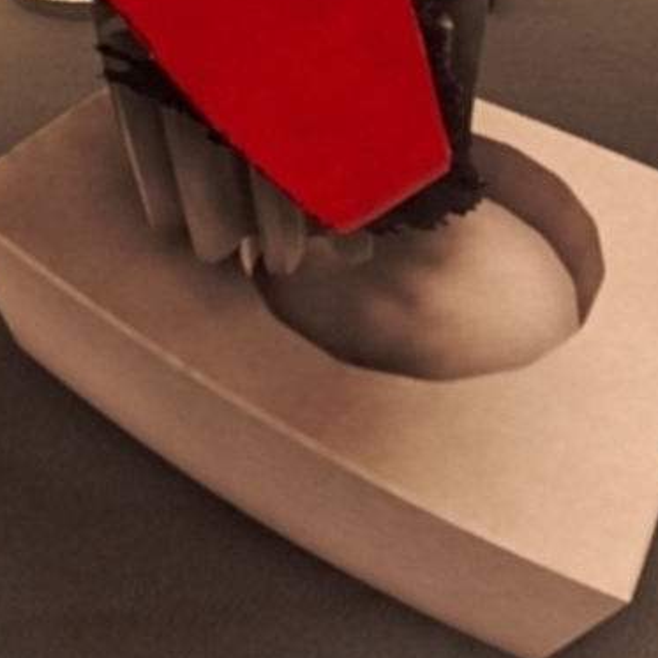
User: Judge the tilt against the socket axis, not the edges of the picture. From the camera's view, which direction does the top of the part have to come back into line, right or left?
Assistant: Right
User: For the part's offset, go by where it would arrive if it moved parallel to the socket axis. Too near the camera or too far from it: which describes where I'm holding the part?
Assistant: Too far from it.
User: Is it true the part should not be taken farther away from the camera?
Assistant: Yes
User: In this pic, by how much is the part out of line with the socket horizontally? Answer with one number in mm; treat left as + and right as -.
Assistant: +16.1 mm
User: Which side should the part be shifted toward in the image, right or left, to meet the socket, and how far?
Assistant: Right, 16.1 mm
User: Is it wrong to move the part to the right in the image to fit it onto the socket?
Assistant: No
